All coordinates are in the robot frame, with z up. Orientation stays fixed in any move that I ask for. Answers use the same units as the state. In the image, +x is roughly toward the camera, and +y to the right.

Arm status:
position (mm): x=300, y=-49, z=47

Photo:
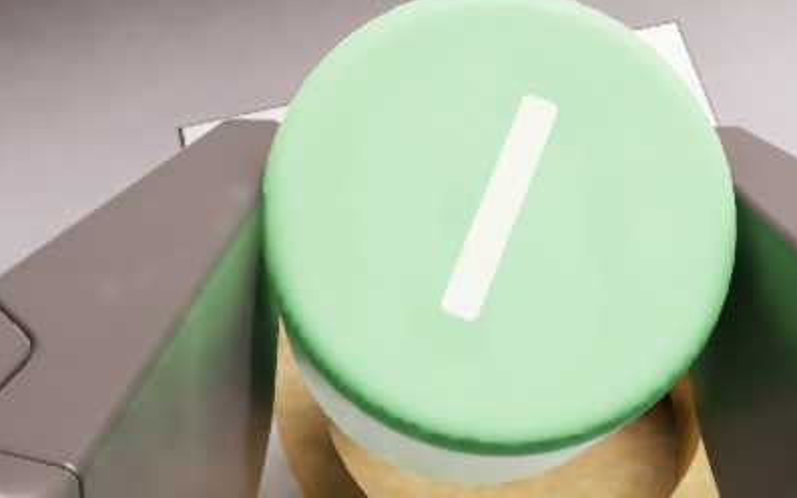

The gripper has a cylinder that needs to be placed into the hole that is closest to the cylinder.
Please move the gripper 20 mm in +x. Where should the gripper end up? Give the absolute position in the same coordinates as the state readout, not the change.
x=320, y=-49, z=47
